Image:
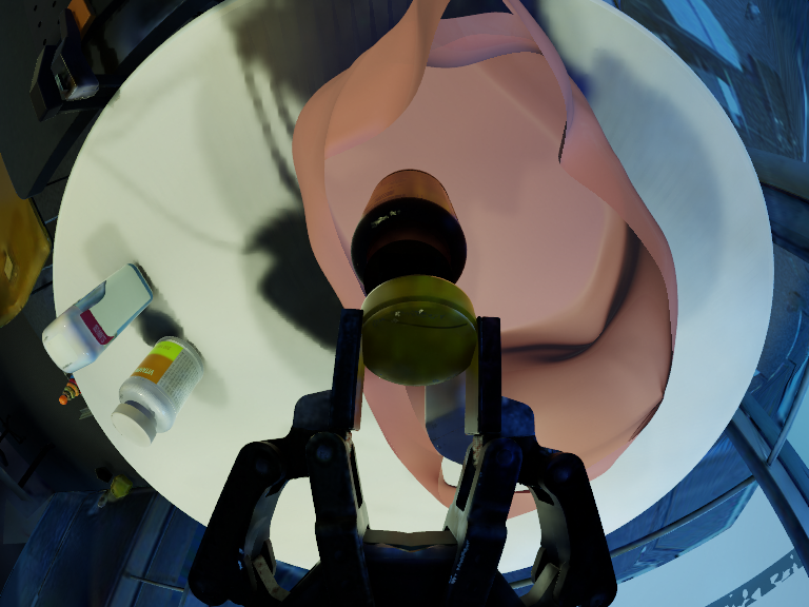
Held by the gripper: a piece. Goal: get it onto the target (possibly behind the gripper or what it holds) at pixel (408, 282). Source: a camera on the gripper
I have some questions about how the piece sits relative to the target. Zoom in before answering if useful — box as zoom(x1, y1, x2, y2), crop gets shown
zoom(290, 230, 500, 440)
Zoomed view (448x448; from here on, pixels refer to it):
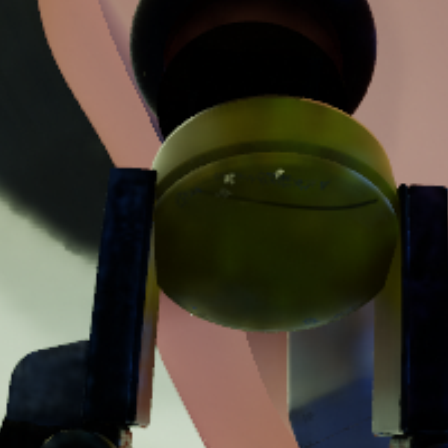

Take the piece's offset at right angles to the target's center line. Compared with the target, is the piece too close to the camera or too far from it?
Too far

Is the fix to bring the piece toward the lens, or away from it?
Toward the lens, 11.1 mm.

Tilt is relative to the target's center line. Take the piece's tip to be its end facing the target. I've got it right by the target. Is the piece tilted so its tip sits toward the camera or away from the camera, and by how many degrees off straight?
Tip toward the camera, 12°

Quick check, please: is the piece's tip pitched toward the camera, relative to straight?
Yes

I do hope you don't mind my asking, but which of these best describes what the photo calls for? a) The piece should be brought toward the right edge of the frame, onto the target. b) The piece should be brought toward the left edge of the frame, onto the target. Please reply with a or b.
b

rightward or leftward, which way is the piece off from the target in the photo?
rightward

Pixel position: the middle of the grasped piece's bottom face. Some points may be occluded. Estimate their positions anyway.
(271, 193)

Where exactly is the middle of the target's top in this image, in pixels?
(251, 111)

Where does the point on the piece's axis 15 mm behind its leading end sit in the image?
(272, 262)

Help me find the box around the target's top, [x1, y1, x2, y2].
[157, 21, 347, 191]

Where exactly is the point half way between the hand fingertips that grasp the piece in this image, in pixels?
(274, 188)

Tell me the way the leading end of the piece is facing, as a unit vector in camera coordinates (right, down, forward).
[0.01, -0.66, 0.75]

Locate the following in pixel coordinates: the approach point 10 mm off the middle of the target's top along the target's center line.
(251, 140)

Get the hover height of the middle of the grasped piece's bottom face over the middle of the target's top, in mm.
7.8 mm

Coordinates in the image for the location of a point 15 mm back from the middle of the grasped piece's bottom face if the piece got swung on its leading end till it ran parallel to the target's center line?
(272, 248)

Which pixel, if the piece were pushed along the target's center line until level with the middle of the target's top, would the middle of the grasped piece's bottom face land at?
(271, 168)

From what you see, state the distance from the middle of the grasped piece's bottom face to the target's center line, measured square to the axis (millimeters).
11.6 mm
